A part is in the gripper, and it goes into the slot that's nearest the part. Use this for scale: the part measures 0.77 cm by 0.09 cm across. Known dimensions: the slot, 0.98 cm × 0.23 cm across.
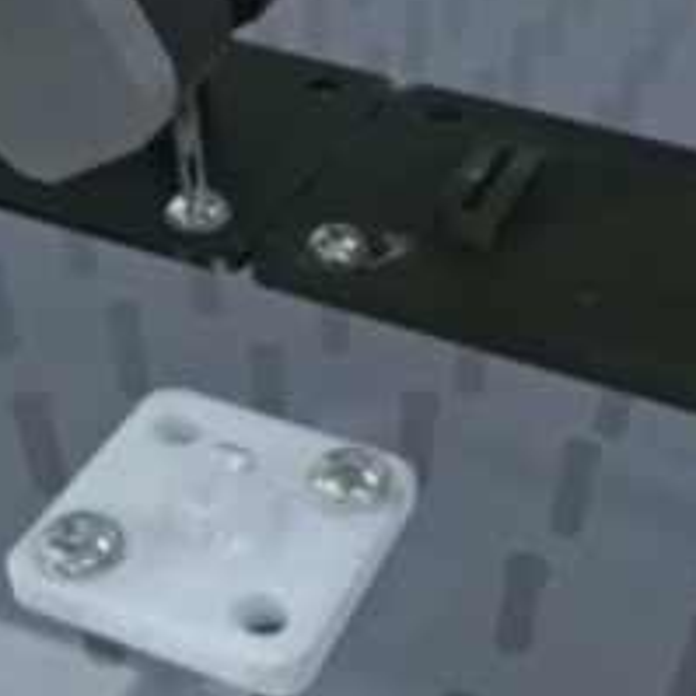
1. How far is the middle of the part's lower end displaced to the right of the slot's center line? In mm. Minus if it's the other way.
+1
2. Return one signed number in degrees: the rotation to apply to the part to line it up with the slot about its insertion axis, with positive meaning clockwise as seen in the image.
20
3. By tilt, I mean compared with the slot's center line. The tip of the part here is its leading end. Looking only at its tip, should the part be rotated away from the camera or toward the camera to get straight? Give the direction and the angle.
Toward the camera, 5°
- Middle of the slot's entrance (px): (218, 477)
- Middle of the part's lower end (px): (199, 219)
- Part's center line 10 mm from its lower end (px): (186, 127)
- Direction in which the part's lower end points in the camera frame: [-0.03, 0.56, 0.83]
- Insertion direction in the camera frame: [-0.05, 0.63, 0.78]
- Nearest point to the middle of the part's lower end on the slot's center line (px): (193, 220)
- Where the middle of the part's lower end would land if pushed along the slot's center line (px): (222, 476)
